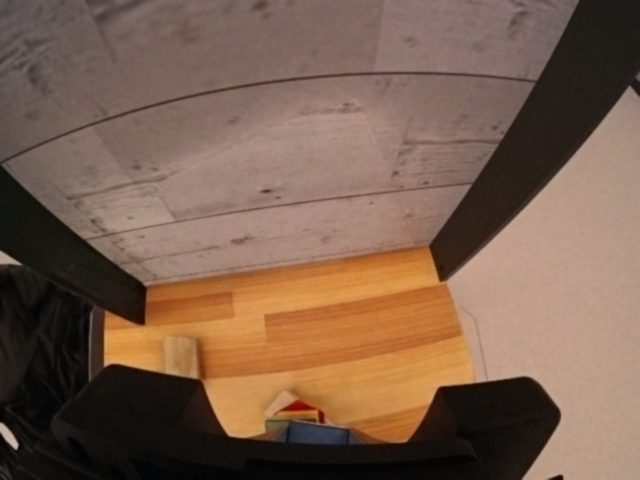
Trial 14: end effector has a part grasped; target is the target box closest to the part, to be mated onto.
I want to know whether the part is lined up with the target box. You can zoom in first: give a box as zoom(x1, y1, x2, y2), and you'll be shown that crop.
zoom(200, 280, 400, 480)
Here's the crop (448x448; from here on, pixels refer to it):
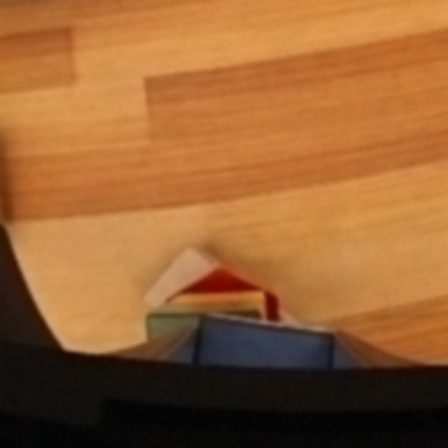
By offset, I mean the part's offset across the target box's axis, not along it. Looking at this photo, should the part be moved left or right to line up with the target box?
It should be moved left.
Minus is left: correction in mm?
-13 mm
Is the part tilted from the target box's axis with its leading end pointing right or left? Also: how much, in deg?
0°
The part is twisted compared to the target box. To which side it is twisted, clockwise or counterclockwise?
Clockwise
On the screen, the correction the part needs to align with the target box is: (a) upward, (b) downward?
(a) upward
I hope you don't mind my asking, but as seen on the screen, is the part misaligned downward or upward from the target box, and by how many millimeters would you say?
Downward, 2 mm
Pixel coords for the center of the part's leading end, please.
(258, 380)
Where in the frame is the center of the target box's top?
(205, 366)
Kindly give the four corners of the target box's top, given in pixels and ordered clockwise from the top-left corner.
(144, 313), (260, 310), (267, 415), (151, 418)
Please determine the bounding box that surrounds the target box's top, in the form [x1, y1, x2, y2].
[144, 310, 267, 418]
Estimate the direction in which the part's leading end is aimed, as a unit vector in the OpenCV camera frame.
[-0.01, 0.52, 0.86]
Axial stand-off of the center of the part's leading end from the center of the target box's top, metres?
Hard to tell from nearly end-on: probably 0.002 to 0.022 m. A look from the side would help.
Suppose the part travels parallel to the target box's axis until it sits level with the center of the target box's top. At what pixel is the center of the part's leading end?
(258, 374)
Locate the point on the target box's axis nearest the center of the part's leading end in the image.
(203, 371)
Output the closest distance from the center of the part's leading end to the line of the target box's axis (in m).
0.013 m
